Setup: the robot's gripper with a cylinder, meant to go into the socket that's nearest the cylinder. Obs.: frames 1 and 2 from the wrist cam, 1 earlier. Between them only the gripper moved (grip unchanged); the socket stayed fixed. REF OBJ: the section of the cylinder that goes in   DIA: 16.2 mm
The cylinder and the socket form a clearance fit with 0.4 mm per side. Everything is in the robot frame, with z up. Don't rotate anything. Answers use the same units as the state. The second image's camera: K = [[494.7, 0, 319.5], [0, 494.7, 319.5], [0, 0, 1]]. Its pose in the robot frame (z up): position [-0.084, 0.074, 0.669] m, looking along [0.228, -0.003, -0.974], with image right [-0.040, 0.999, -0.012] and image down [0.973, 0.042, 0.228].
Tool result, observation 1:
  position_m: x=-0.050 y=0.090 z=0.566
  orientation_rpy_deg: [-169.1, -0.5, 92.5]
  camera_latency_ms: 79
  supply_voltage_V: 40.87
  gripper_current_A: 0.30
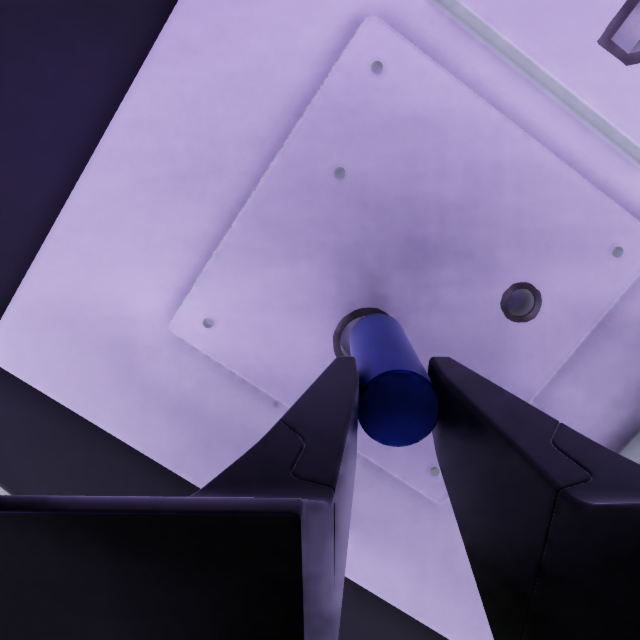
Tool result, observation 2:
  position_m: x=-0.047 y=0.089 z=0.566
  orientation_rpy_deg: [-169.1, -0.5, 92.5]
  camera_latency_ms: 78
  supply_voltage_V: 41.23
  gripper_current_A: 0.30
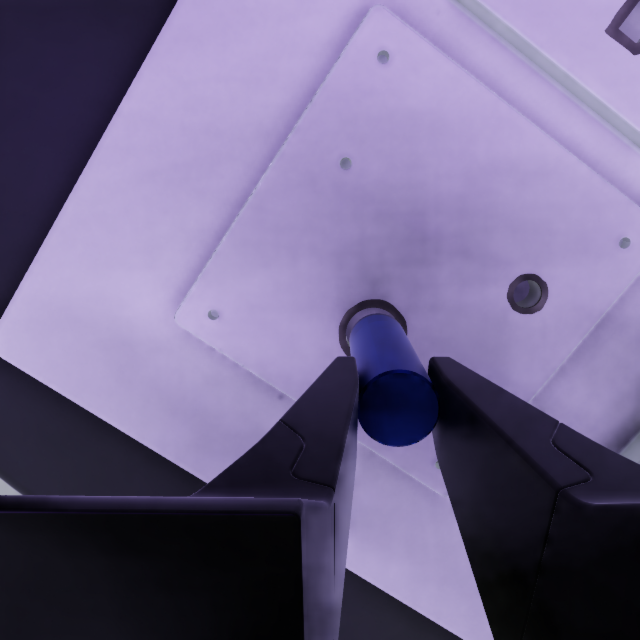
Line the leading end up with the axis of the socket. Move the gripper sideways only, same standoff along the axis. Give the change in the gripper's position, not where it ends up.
x=0.002 y=0.000 z=0.000
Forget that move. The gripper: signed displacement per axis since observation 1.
x=0.003 y=-0.001 z=0.000
